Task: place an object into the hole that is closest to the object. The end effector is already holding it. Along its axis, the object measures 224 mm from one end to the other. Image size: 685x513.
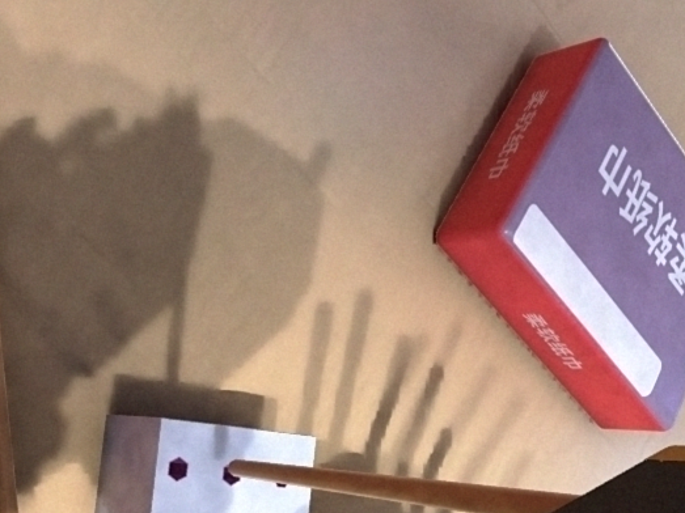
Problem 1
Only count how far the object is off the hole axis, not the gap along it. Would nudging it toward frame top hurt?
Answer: Yes
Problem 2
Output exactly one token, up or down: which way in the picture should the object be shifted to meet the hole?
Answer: down
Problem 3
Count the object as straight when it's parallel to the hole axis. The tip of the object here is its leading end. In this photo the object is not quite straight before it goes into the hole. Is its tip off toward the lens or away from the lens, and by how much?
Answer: Away from the lens, 3.4°
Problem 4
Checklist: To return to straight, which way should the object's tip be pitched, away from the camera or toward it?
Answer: The tip should be pitched 3.4° toward the camera.
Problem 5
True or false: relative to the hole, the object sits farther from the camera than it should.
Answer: False
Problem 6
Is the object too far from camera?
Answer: No
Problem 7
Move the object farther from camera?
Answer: Yes
